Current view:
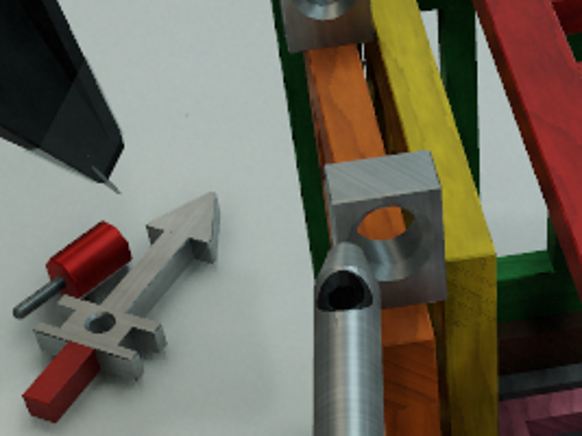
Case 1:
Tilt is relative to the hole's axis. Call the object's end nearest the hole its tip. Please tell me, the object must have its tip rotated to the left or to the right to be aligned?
To the left.

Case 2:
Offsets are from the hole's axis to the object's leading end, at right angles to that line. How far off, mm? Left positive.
5.8 mm

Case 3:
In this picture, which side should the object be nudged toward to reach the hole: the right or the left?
It should be nudged toward the right.

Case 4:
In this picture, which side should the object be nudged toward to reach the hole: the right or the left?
It should be nudged toward the right.

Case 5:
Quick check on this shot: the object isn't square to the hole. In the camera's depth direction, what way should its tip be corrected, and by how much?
Away from the camera, 4.0°

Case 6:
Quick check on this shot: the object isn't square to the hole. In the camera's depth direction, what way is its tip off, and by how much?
Toward the camera, 4.0°

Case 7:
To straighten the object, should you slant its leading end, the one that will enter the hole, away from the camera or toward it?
away

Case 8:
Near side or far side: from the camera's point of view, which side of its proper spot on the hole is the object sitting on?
Near side

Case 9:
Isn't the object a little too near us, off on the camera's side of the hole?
Yes

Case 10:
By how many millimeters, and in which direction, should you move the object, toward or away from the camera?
5.2 mm away from the camera
